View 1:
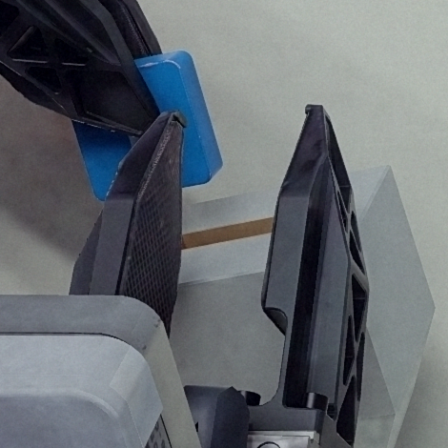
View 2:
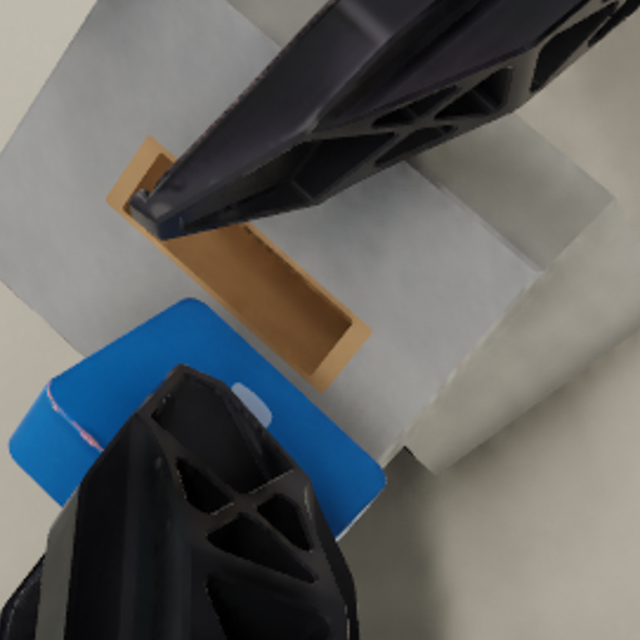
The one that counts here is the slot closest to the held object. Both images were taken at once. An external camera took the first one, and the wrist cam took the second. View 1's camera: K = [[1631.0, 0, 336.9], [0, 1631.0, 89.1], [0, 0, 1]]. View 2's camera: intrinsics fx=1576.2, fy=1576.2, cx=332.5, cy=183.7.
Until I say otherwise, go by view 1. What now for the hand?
Swing the held object's rear end 3° left and 3° toward the camera, pivoting on its leading end. Shift the held object 14 mm right and 10 mm toward the camera. Then slide it straight in.

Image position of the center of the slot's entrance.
x=235, y=231

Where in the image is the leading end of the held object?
x=161, y=187

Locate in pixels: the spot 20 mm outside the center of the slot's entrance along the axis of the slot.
x=209, y=158

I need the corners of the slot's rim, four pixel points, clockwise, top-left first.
x=181, y=234, x=302, y=211, x=291, y=228, x=168, y=252

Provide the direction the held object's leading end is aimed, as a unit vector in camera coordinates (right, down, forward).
[0.26, 0.94, 0.22]

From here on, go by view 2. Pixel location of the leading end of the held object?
x=272, y=407

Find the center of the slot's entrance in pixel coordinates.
x=235, y=263

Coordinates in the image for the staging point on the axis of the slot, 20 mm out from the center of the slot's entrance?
x=161, y=307

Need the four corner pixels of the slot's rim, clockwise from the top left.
x=160, y=151, x=354, y=321, x=310, y=377, x=121, y=208

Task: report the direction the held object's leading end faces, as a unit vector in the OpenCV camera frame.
[0.42, -0.24, 0.87]

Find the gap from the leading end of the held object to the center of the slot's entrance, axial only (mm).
14

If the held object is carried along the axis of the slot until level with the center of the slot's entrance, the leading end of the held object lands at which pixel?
x=317, y=370

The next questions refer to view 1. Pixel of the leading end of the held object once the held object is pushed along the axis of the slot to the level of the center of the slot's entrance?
x=179, y=237
